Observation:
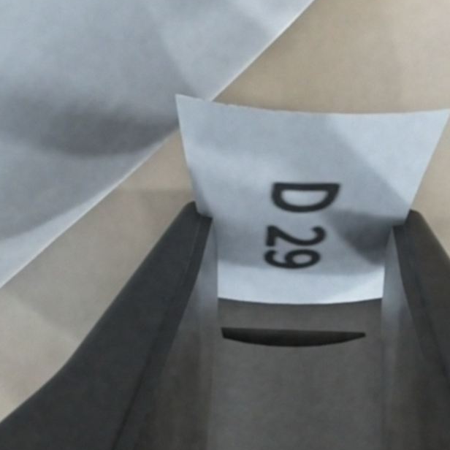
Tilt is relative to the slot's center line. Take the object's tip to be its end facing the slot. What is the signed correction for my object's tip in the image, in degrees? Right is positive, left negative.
4.3°
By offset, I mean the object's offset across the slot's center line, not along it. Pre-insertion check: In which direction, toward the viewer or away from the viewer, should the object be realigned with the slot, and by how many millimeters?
Away from the viewer, 3.9 mm
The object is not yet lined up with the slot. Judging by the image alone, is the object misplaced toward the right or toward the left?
Toward the right
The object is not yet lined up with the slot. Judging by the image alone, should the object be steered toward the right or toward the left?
Toward the left
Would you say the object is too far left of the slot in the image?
No
